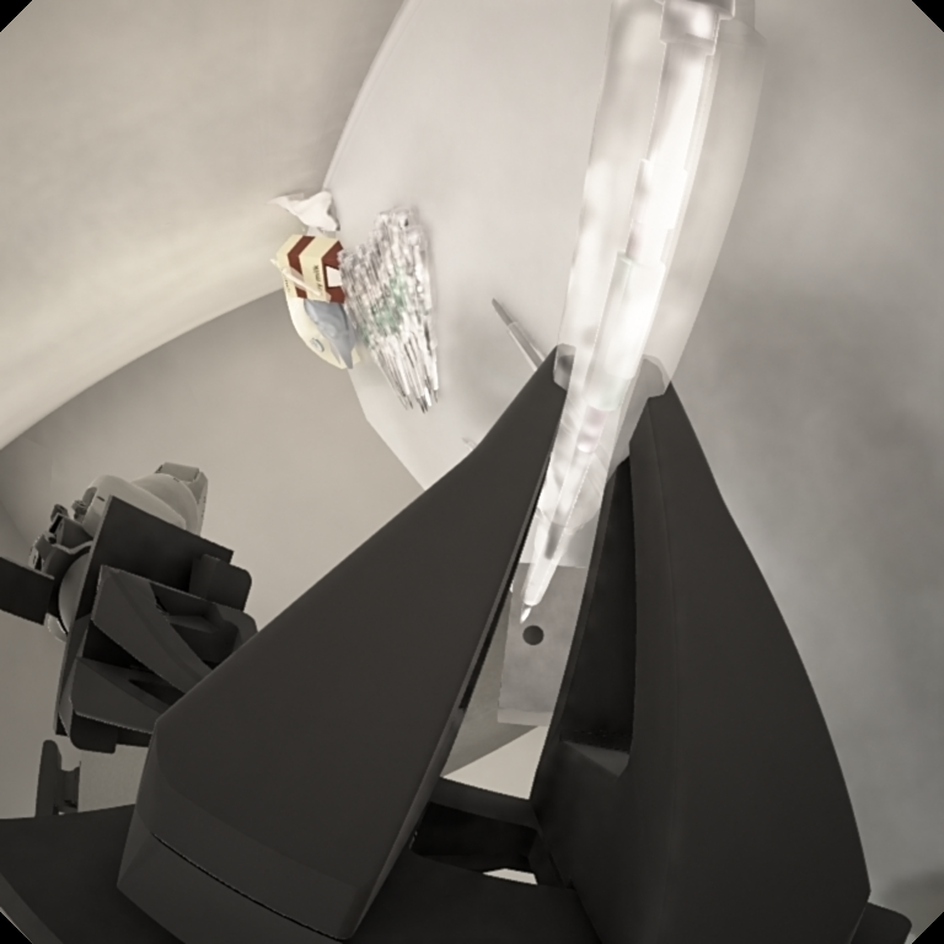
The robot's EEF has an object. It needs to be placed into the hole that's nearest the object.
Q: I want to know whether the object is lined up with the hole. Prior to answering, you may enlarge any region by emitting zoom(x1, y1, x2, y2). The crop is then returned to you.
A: zoom(440, 540, 570, 670)
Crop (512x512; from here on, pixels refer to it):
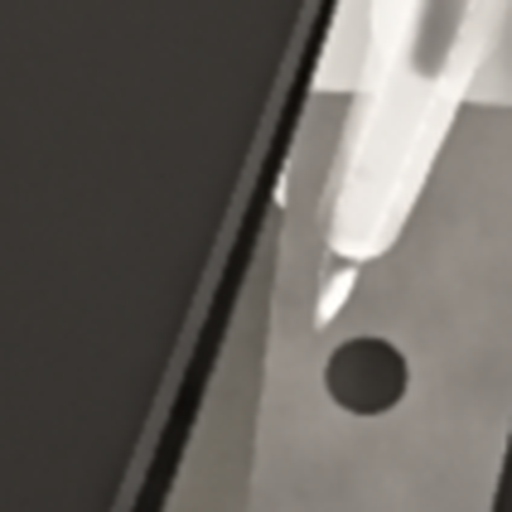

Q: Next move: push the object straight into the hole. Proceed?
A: No. Tilt the object's back end 5° left and 5° closer to the camera, pivoting on its leading end. Shift the object 4.6 mm right and 0.6 mm closer to the camera. Then push it straight in.

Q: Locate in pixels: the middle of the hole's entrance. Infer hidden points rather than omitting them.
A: [366, 375]

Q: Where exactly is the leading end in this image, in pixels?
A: [324, 306]

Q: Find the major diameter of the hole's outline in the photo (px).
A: 84 px

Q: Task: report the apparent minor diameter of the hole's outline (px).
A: 79 px

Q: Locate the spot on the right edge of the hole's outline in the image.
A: [408, 383]

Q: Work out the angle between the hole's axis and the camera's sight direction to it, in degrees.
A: 16°

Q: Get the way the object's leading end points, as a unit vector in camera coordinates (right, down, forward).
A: [-0.05, 0.64, 0.76]

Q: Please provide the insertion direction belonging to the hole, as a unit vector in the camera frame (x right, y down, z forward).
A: [0.05, 0.60, 0.80]

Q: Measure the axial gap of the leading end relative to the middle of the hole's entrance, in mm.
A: 15.2 mm

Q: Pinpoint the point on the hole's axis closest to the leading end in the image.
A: [380, 324]

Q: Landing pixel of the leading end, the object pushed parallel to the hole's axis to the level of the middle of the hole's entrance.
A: [315, 359]
